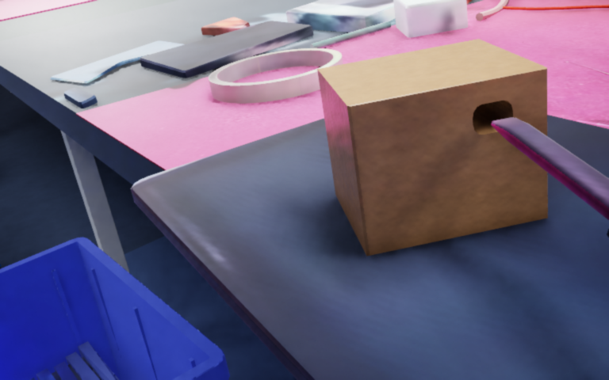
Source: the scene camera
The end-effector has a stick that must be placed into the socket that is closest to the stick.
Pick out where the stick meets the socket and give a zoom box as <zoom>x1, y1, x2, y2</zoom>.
<zoom>430, 60, 560, 190</zoom>
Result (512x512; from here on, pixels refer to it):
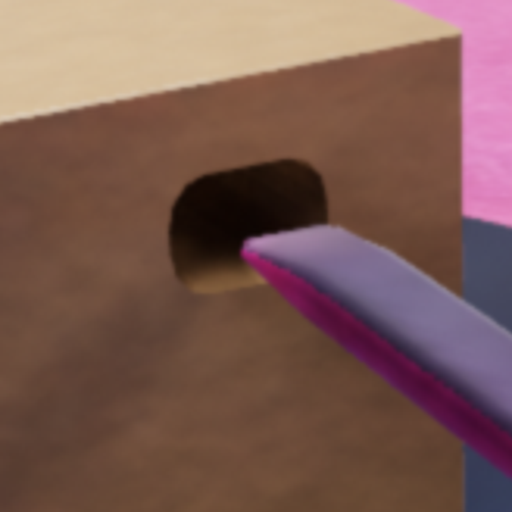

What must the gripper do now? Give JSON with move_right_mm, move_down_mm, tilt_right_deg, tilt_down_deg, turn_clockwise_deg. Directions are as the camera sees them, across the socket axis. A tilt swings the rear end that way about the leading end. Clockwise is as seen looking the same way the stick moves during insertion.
{"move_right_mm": 1.2, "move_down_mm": 1.6, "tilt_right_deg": 0, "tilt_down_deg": -2, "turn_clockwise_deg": 0}
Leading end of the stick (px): [283, 237]
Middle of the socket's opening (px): [248, 226]
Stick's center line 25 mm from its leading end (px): [455, 363]
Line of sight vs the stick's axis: 31°
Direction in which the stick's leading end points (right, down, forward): [-0.15, -0.40, 0.90]
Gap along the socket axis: 8.3 mm
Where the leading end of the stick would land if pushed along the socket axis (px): [235, 206]
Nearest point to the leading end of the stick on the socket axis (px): [297, 259]
